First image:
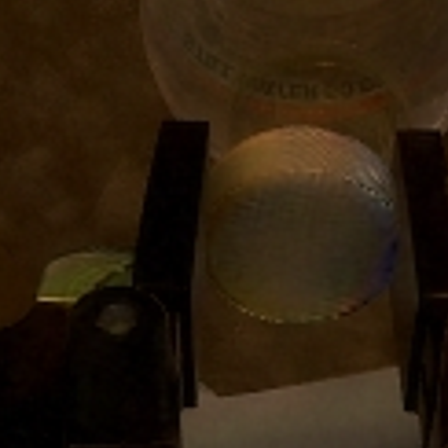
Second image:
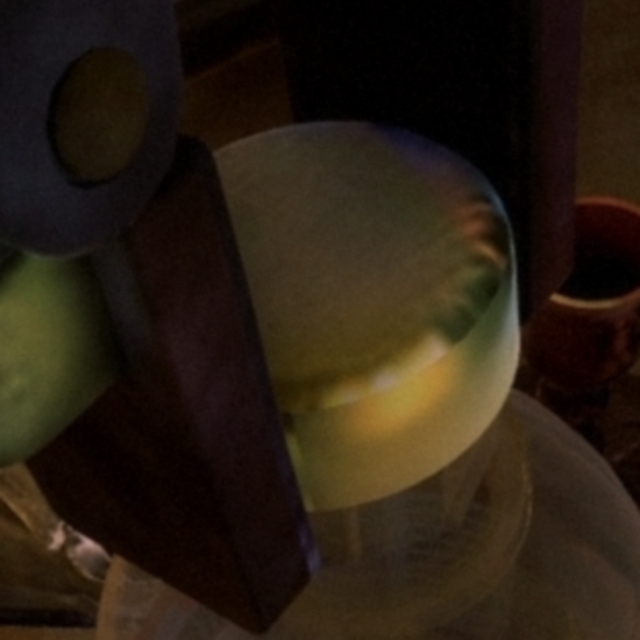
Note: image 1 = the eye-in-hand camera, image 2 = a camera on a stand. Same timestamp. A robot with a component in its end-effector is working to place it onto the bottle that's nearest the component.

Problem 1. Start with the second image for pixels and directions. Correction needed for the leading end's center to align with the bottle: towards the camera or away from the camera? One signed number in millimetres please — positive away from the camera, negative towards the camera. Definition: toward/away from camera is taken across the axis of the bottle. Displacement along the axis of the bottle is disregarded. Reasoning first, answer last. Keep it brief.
The second image: leading end at [322, 357], bottle at [351, 394]
The first image: leading end at [300, 208], bottle at [320, 173]
Let g be the gap along the axis, d the offset away from the second image's camera, and s the offset to the right in the second image
s ≈ -1.9 mm
In the second image it looks 3.0 mm out along the axis: 0.64 g + 0.77 d + 0.01 s = 3.0
In the first image it looks 5.0 mm out along the axis: 0.65 g - 0.46 d + 0.6 s = 5.0
Solving: g = 7.7 mm, d = -2.5 mm
Answer: 2.5
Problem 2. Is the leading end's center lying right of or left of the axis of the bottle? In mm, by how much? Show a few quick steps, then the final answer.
Leading end at [322, 357], bottle at [351, 394]
Gap along the axis ≈ 7.7 mm
Pushed straight on, it lands at [331, 422]
Its miss has a component of 23.5 px left
Scale that way ≈ 12.36 px/mm
Offset = 23.5 / 12.36 = 1.9 mm
Answer: 1.9 mm left
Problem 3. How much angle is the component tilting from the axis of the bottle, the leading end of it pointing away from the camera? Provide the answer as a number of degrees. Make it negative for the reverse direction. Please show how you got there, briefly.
Leading end at [322, 357]
10 mm back along its center line: [300, 255]
If it were straight, that would be at [308, 259]
The difference has a component of 5.0 px away from the camera
At about 10.52 px/mm, that's 5.0 / 10.52 = 0.5 mm
Its back end leans asin(0.5 / 10) = 3° that way, so its leading end points towards the camera
Answer: -3
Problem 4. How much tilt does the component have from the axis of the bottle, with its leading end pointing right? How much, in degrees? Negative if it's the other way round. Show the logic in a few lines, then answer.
Leading end at [322, 357]
10 mm back along its center line: [300, 255]
If it were straight, that would be at [308, 259]
The difference has a component of 7.6 px left
At about 14.64 px/mm, that's 7.6 / 14.64 = 0.5 mm
Its back end leans asin(0.5 / 10) = 3° that way, so its leading end points right
Answer: 3
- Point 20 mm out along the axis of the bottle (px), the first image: [324, 266]
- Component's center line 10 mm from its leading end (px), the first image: [301, 252]
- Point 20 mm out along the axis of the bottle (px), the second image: [330, 202]
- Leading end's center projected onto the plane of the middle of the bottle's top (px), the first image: [299, 174]
